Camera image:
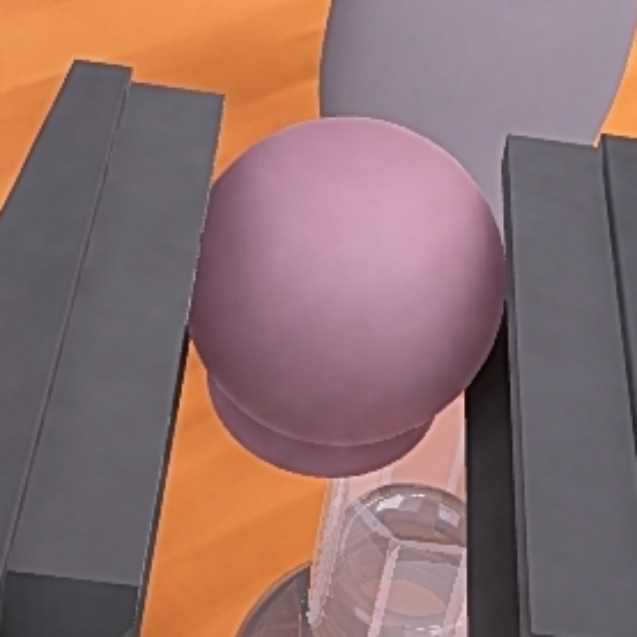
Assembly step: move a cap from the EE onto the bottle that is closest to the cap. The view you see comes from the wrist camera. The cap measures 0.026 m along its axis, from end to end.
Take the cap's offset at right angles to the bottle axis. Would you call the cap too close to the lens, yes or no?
Yes
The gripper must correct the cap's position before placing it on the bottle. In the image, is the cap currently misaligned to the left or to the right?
To the left
